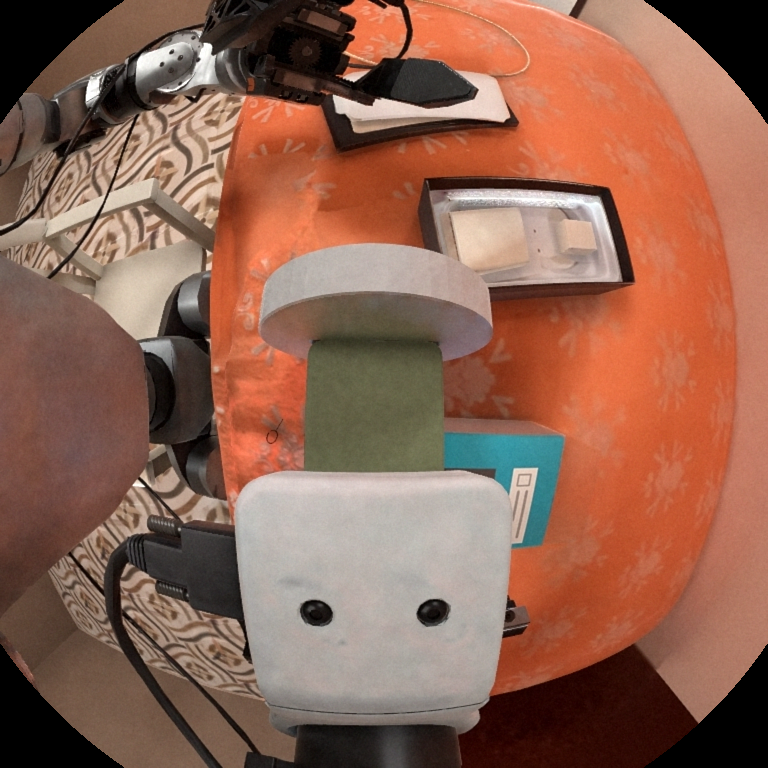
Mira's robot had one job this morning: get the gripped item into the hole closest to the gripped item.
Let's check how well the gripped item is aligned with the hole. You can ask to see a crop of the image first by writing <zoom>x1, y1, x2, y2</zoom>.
<zoom>290, 300, 510, 520</zoom>
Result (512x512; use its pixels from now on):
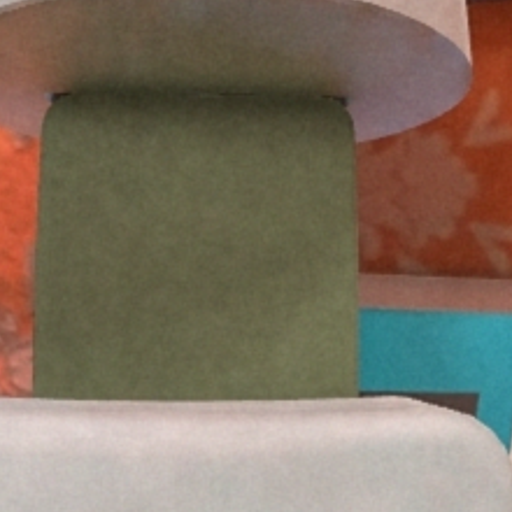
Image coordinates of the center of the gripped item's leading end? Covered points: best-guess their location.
(198, 96)
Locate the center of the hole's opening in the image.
(198, 99)
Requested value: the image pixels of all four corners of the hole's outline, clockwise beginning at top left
(41, 92), (356, 97), (348, 108), (49, 103)
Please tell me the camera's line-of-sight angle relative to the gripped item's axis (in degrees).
72°
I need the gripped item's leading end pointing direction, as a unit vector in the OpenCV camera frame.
[0.01, -0.98, 0.17]
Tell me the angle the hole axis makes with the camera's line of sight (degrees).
73°
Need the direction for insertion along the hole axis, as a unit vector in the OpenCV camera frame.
[0.01, -0.99, 0.16]
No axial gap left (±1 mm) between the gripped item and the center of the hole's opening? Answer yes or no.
yes
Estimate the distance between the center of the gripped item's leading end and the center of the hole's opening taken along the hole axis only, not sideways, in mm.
0.2 mm
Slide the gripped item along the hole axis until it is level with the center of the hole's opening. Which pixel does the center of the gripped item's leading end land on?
(198, 95)
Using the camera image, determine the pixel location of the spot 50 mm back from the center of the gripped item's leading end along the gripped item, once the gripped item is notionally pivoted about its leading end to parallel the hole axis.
(195, 312)
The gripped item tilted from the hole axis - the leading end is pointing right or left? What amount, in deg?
0°
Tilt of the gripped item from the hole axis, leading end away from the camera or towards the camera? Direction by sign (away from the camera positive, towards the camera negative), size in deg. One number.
1
